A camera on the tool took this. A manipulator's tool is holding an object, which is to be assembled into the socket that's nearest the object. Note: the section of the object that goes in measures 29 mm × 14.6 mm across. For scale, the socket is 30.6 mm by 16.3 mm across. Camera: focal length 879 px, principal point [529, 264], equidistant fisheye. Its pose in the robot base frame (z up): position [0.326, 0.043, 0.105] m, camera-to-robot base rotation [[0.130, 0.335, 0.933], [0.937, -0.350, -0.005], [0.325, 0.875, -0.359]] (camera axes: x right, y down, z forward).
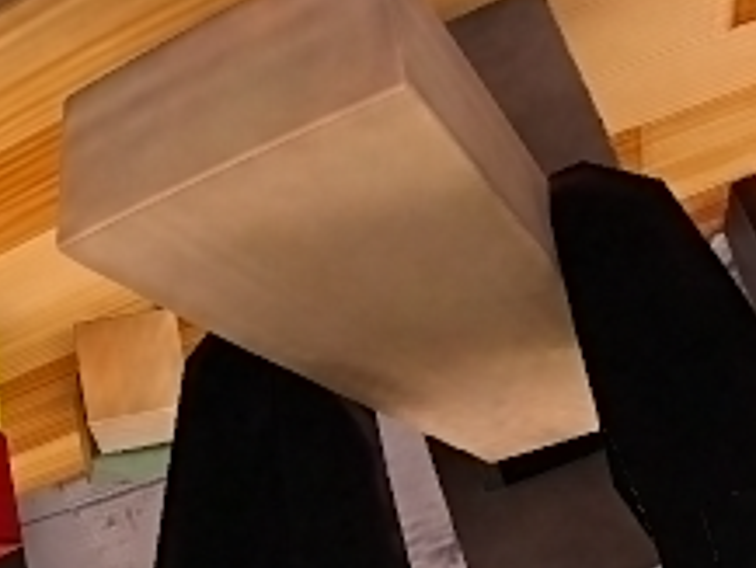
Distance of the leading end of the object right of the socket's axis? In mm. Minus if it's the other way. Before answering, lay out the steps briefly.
Leading end at [566, 394], socket at [558, 412]
Gap along the axis ≈ 1.7 mm
Pushed straight in, it lands at [568, 396]
Its miss has a component of 10.1 px right
Scale that way ≈ 6.27 px/mm
Offset = 10.1 / 6.27 = 1.6 mm
So: 1.6

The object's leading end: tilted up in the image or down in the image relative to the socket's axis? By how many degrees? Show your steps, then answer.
Leading end at [566, 394]
50 mm back along its center line: [437, 296]
If it were straight, that would be at [472, 317]
The difference has a component of 23.3 px up in the image
At about 9.46 px/mm, that's 23.3 / 9.46 = 2.5 mm
Its rear end leans asin(2.5 / 50) = 3° that way, so its leading end points down in the image
So: down, 3°

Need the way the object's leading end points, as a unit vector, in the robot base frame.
[0.98, 0.16, 0.07]

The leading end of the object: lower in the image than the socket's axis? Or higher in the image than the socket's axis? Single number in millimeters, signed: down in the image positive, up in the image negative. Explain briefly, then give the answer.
Leading end at [566, 394], socket at [558, 412]
Gap along the axis ≈ 1.7 mm
Pushed straight in, it lands at [568, 396]
Its miss has a component of 15.6 px up in the image
Scale that way ≈ 6.29 px/mm
Offset = 15.6 / 6.29 = 2.5 mm
So: -2.5

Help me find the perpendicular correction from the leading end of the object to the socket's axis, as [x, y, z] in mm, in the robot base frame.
[0.3, -2.3, 1.8]

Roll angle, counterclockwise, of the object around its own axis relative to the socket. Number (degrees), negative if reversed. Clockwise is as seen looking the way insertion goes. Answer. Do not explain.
-5

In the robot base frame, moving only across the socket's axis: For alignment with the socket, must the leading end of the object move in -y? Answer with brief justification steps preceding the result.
Move right ≈ -1.6 mm, along [-0.10, 0.94, 0.33]
Move down in the image ≈ 2.5 mm, along [0.04, -0.33, 0.94]
y: -1.6 × 0.94 + 2.5 × -0.33 = -2.3 mm
So: yes

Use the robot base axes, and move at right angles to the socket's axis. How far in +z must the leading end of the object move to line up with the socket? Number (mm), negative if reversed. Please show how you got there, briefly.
Move right ≈ -1.6 mm, along [-0.10, 0.94, 0.33]
Move down in the image ≈ 2.5 mm, along [0.04, -0.33, 0.94]
z: -1.6 × 0.33 + 2.5 × 0.94 = 1.8 mm
So: 1.8
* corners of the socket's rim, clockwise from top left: [454, 399], [630, 328], [668, 423], [485, 494]
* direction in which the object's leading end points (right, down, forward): [0.30, 0.34, 0.89]
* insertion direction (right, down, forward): [0.23, 0.29, 0.93]
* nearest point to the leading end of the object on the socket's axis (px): [556, 410]
